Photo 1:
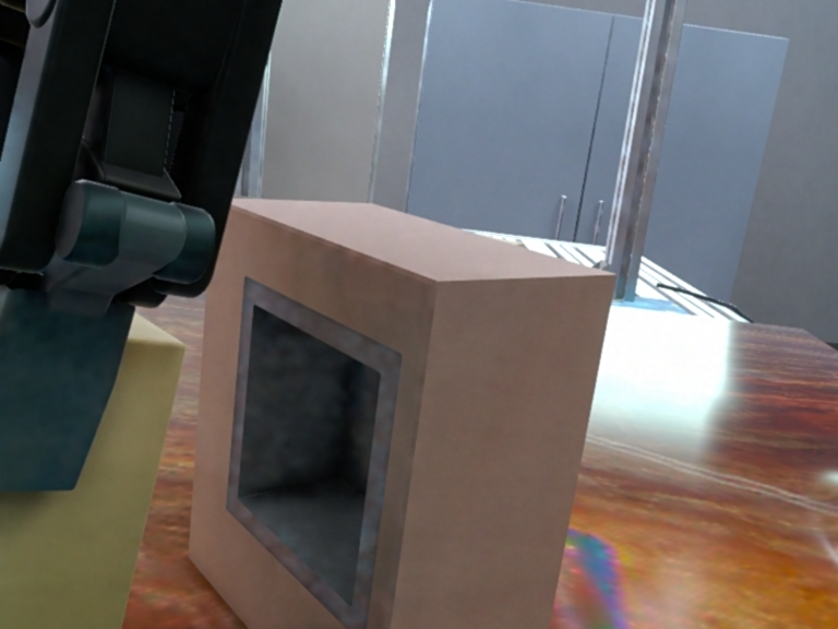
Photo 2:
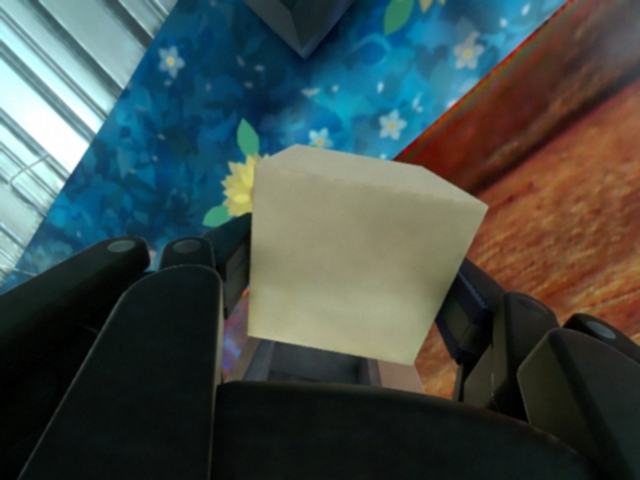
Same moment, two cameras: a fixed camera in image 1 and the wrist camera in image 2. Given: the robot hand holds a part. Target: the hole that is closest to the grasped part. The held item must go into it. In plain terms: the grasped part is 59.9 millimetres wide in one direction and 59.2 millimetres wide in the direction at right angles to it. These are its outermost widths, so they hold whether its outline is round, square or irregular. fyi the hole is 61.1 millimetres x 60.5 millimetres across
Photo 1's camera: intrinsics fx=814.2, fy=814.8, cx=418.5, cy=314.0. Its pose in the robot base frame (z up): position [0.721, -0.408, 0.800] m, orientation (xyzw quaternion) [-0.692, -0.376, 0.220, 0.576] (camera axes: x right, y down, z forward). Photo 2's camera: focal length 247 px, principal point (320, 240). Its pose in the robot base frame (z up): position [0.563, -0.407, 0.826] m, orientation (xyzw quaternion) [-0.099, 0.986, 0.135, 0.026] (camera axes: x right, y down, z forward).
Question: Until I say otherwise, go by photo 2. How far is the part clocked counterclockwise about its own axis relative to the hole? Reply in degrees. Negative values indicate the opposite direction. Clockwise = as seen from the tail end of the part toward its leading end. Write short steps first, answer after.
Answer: Across its leading end, its midline runs from (269, 286) to (396, 309)
Matched to the hole, that would run from (269, 285) to (396, 310)
So it's rolled about 1° counterclockwise
Answer: +1
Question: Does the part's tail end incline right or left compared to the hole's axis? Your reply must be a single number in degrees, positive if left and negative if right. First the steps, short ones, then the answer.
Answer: Leading end at (332, 297)
50 mm back along its center line: (356, 193)
If it were straight, that would be at (357, 190)
The difference has a component of 0.1 px right
At about 2.58 px/mm, that's 0.1 / 2.58 = 0.0 mm
Its tail end leans asin(0.0 / 50) = 0° that way
Answer: 0
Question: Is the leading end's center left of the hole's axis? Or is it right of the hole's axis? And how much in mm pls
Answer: 0.5 mm left
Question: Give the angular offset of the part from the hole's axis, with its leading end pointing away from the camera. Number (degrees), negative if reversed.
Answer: +11
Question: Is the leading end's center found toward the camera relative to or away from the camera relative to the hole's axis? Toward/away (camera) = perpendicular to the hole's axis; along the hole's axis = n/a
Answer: toward
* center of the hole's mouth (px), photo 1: (299, 444)
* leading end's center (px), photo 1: (99, 438)
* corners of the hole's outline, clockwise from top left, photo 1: (253, 303), (381, 373), (351, 608), (237, 499)
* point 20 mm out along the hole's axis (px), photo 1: (228, 457)
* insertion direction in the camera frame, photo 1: [0.77, -0.05, 0.63]
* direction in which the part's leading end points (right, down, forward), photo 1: [0.73, 0.12, 0.68]
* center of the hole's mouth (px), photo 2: (317, 370)
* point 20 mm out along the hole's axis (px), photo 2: (323, 340)
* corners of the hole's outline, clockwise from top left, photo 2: (277, 326), (365, 345), (378, 438), (244, 407)
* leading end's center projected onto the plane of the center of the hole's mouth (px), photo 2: (312, 386)
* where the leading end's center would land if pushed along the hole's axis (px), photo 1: (305, 407)
